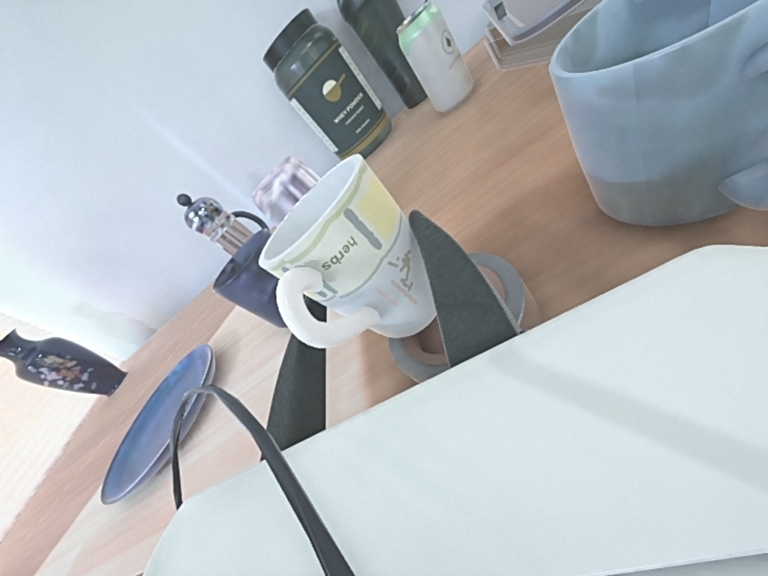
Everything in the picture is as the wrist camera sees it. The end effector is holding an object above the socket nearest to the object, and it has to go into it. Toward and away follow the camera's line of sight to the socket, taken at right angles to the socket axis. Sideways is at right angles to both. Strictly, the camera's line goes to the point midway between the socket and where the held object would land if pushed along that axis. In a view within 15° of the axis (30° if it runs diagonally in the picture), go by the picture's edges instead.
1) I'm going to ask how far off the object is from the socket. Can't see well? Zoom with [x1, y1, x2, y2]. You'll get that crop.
[270, 140, 580, 450]
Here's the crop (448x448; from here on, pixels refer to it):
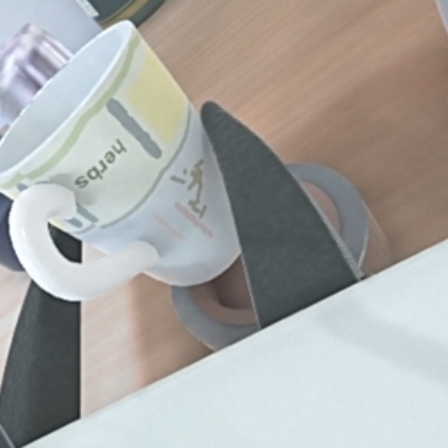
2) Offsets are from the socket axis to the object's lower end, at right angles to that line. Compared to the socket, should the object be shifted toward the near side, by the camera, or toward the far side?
Toward the near side, 19.2 mm.
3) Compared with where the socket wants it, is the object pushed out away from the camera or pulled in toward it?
Pushed out
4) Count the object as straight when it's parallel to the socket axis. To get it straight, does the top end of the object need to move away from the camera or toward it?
Toward
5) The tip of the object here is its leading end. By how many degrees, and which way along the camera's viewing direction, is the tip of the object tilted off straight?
2° toward the camera
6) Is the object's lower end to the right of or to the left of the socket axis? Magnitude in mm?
12.7 mm left
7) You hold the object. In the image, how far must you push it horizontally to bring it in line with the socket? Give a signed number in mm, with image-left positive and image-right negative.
-12.7 mm
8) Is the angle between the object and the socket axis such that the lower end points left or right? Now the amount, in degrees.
1 degree right
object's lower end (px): [206, 239]
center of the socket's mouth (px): [255, 245]
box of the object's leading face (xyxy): [166, 196, 253, 286]
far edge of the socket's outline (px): [222, 215]
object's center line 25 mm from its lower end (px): [171, 206]
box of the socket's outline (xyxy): [198, 190, 322, 309]
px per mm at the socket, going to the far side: 1.7
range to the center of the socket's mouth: 17.9 cm
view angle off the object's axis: 53 degrees
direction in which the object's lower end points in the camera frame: [0.64, 0.57, 0.51]
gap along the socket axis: 4.4 mm
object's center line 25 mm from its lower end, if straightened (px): [173, 206]
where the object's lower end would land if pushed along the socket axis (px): [212, 244]
